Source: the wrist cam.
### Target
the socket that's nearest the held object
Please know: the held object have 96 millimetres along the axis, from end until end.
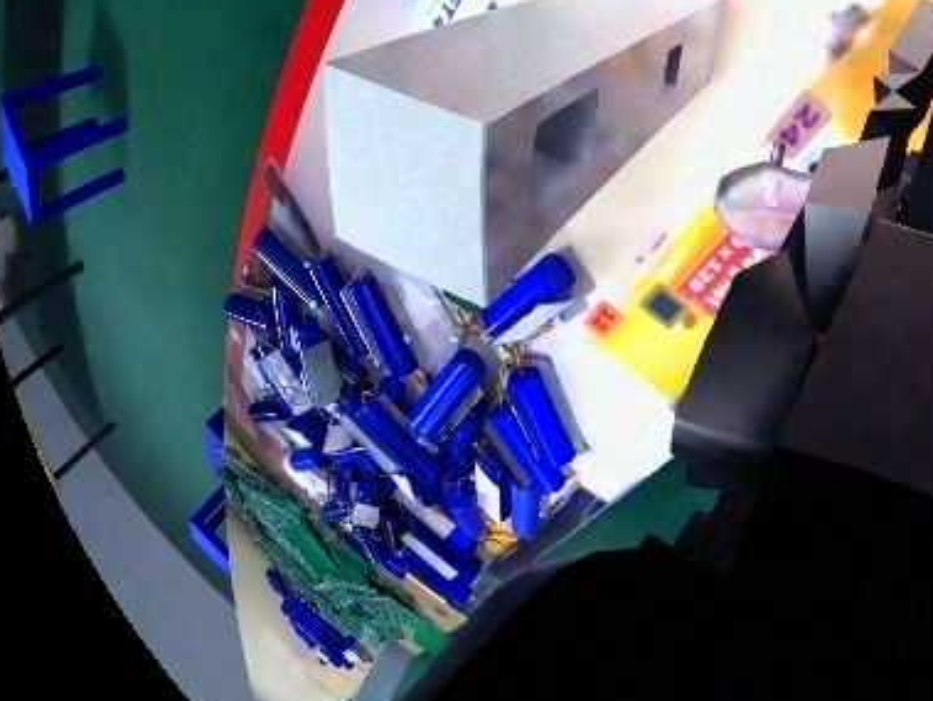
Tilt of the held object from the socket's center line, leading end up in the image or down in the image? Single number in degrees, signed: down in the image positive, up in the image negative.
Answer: +4
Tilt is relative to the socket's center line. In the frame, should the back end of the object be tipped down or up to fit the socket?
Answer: down
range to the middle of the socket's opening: 14.7 cm
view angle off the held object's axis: 88°
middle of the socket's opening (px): x=565, y=148
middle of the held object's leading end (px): x=716, y=193
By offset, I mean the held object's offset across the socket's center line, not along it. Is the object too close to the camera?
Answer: Yes.
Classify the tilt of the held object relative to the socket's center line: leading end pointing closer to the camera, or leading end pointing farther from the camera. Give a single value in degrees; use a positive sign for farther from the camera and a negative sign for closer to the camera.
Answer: -7
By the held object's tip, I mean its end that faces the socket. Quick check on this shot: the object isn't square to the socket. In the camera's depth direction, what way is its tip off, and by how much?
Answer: Toward the camera, 7°
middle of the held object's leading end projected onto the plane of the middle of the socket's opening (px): x=555, y=144
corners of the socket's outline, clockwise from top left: x=533, y=126, x=601, y=83, x=591, y=165, x=528, y=222
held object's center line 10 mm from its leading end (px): x=765, y=203
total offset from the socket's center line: 6 mm
